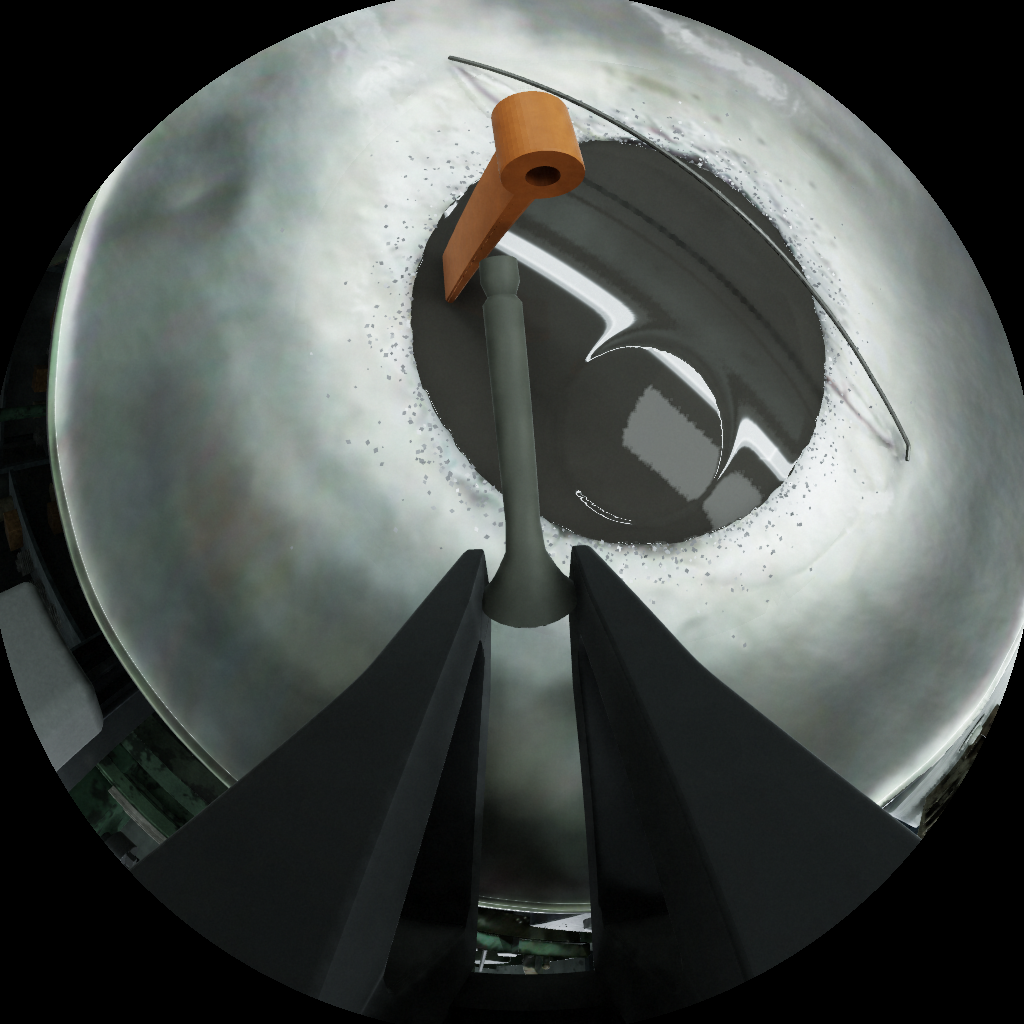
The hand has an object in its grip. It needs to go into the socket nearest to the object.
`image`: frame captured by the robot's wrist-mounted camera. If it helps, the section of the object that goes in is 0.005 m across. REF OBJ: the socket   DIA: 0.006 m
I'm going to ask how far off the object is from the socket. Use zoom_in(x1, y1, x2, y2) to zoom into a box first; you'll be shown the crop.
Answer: zoom_in(230, 20, 700, 490)
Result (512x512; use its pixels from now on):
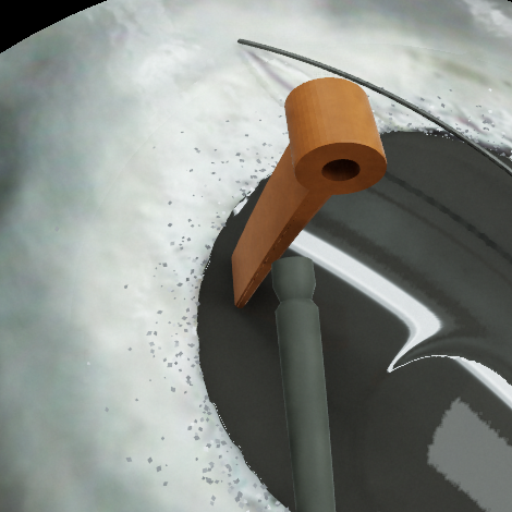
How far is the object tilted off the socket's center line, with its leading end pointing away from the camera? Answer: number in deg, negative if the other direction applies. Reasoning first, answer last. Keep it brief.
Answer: If it were straight, the object would be seen about 63° from end-on
It's seen about 73° from end-on
Its rear end leans 73 - 63 = 10° further from the camera, so its leading end points nearer to the camera
=> -10
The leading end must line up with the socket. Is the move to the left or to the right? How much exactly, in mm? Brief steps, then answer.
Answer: Leading end at (291, 262), socket at (340, 170)
Gap along the axis ≈ 22.2 mm
Pushed straight in, it lands at (277, 137)
Its miss has a component of 57.3 px to the left
Scale that way ≈ 6.96 px/mm
Offset = 57.3 / 6.96 = 8.2 mm
=> 8.2 mm right
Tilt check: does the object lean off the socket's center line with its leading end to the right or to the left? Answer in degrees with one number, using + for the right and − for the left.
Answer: 1
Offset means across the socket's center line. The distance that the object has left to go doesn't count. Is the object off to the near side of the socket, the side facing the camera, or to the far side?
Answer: near
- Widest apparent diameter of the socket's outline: 39 px
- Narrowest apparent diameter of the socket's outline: 22 px
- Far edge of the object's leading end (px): (294, 268)
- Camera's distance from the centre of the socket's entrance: 7.0 cm
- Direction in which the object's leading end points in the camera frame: [-0.09, -0.92, -0.38]
